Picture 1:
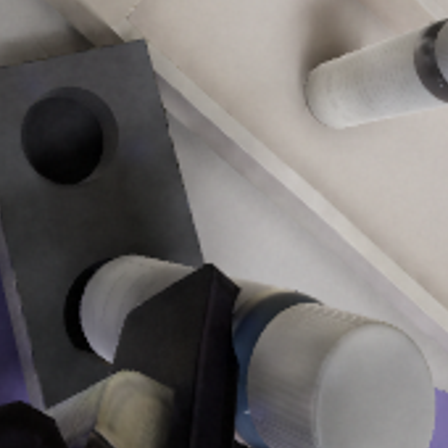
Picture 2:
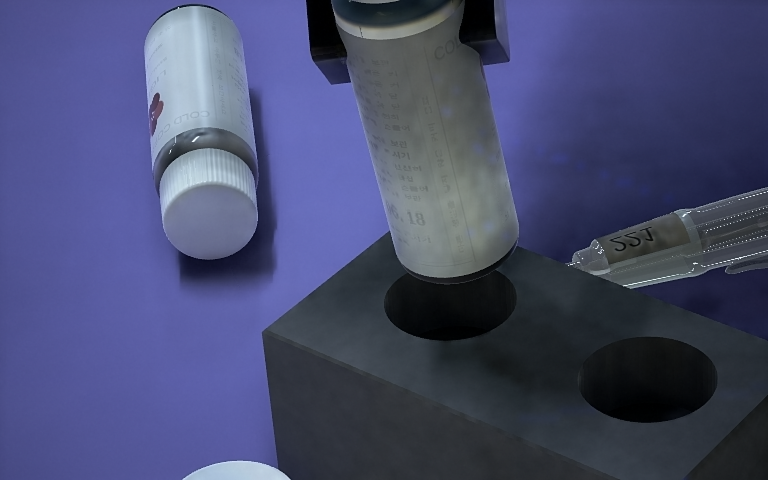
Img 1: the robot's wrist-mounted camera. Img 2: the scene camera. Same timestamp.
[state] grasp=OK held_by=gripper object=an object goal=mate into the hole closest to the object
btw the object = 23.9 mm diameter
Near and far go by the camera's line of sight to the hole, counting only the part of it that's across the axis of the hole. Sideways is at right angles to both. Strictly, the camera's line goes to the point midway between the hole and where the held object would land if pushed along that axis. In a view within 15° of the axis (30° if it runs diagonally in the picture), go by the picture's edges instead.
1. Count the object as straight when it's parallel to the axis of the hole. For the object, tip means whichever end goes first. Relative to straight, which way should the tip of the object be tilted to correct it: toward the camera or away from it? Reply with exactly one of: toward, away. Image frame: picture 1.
away
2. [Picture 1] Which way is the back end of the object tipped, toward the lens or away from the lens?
Away from the lens
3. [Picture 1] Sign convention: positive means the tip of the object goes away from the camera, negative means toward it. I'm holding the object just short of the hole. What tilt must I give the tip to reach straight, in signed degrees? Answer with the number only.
8
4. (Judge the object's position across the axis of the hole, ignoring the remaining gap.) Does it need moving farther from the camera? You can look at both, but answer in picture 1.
Yes.
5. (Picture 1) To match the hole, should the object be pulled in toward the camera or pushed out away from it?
Pushed out
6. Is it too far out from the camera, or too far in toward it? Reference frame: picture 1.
Too far in toward the camera, 2 mm.
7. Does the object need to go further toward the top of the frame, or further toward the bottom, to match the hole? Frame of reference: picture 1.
Further toward the bottom
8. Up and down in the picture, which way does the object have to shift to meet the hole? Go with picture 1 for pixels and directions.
Down
